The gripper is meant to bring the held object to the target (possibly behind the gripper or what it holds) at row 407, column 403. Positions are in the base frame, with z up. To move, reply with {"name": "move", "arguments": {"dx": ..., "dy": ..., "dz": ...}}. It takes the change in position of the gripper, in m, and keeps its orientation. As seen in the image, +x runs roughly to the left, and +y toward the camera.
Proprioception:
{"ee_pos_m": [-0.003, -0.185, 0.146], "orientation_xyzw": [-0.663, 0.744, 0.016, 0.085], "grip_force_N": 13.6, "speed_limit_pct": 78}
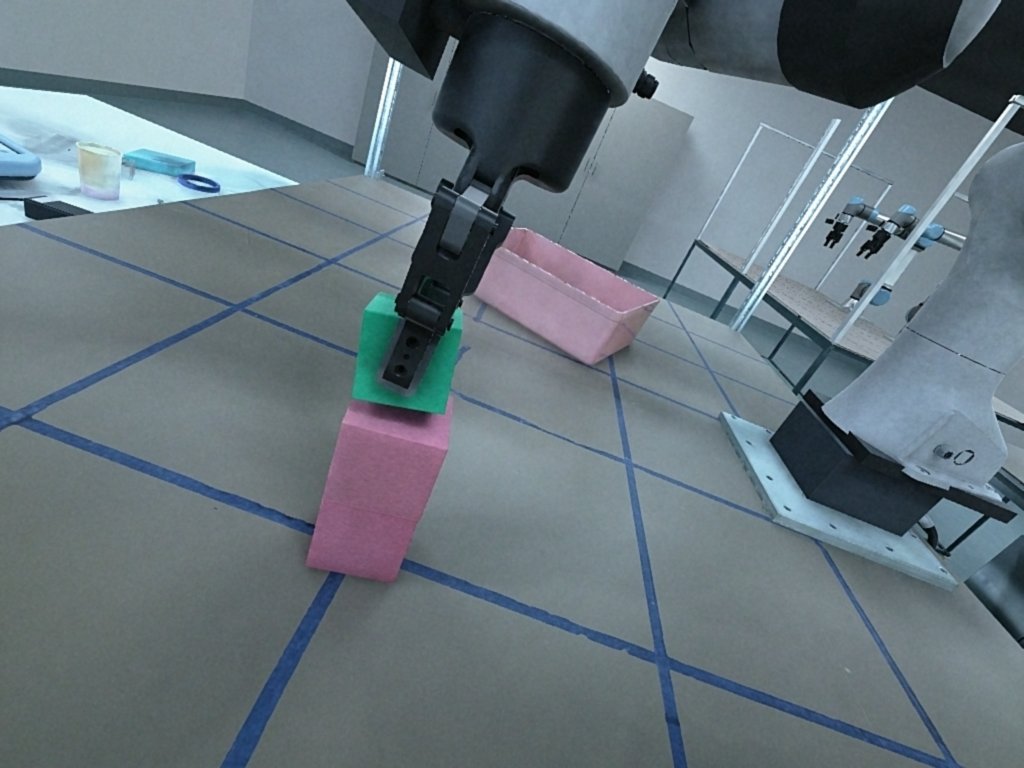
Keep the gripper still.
{"name": "move", "arguments": {"dx": 0.000, "dy": 0.000, "dz": 0.000}}

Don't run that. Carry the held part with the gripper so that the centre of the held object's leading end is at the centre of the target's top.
{"name": "move", "arguments": {"dx": -0.003, "dy": 0.000, "dz": -0.011}}
